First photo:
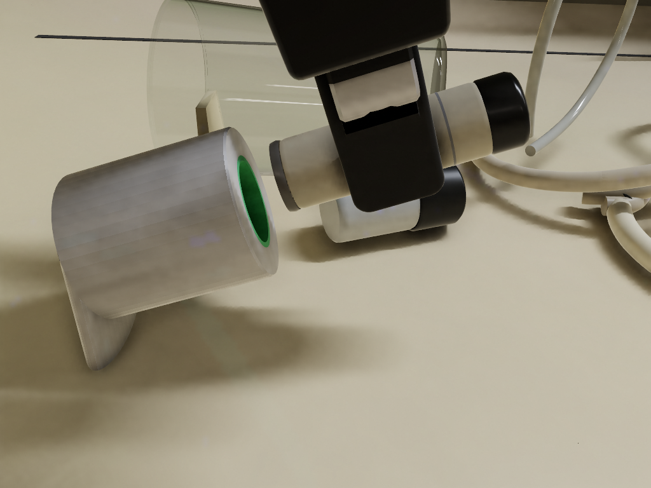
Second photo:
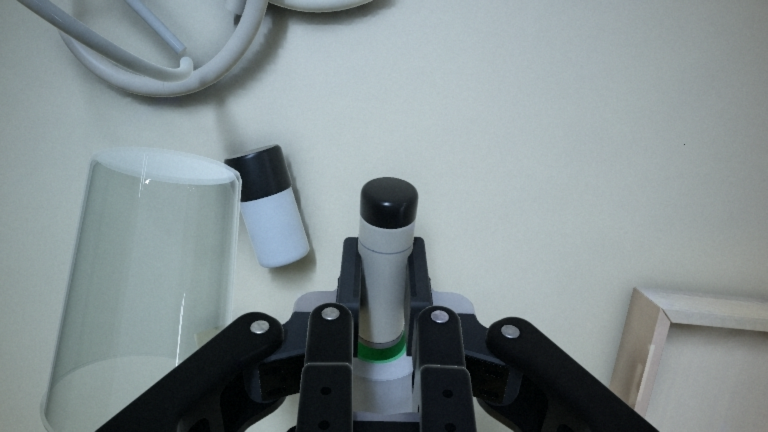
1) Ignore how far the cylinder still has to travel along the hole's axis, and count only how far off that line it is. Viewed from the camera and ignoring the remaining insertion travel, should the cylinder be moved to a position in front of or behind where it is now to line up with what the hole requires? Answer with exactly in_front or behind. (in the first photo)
behind

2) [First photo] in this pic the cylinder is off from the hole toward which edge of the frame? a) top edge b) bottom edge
a

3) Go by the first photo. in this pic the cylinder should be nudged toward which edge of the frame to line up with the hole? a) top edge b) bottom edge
b

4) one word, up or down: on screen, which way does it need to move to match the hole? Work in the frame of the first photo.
down
